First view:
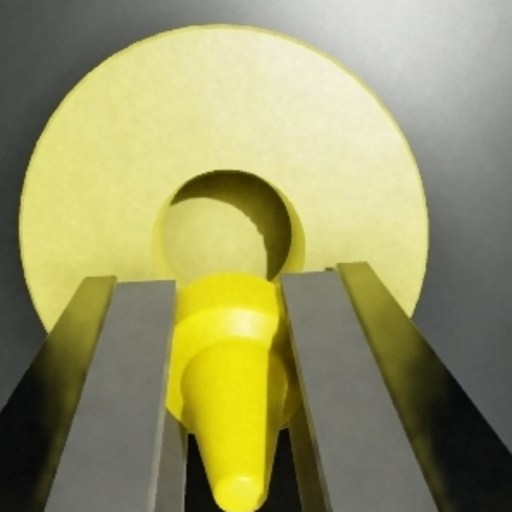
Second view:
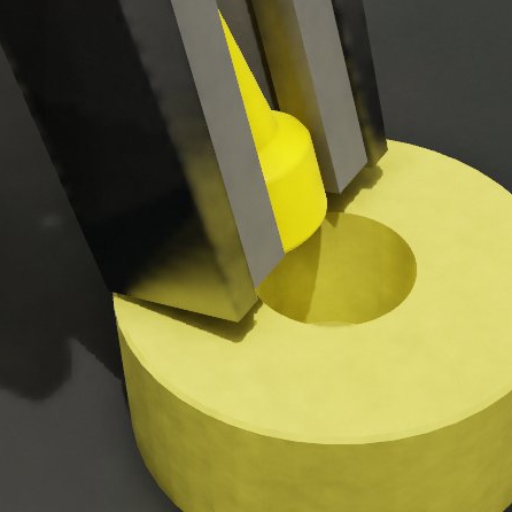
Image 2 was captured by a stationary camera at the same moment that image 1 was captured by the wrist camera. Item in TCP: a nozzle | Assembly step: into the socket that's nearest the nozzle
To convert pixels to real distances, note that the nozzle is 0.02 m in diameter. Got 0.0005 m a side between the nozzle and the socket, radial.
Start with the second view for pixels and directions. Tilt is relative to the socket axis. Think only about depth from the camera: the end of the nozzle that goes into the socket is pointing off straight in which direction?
Toward the camera
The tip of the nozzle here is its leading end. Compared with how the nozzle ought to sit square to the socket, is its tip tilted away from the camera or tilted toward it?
Toward it
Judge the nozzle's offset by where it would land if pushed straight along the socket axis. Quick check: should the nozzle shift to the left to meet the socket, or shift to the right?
It should shift to the right.
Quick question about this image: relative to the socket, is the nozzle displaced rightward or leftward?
It's displaced leftward.
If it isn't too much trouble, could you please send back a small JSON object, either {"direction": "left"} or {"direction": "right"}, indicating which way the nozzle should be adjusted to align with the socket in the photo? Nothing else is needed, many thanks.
{"direction": "right"}
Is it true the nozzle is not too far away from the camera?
No
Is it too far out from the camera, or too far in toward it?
Too far out from the camera, 6.6 mm.
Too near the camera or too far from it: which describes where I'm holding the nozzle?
Too far from it.
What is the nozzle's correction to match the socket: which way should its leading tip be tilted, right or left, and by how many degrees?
Left, 11 degrees
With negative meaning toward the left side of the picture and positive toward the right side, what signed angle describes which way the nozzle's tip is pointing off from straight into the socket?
+11°
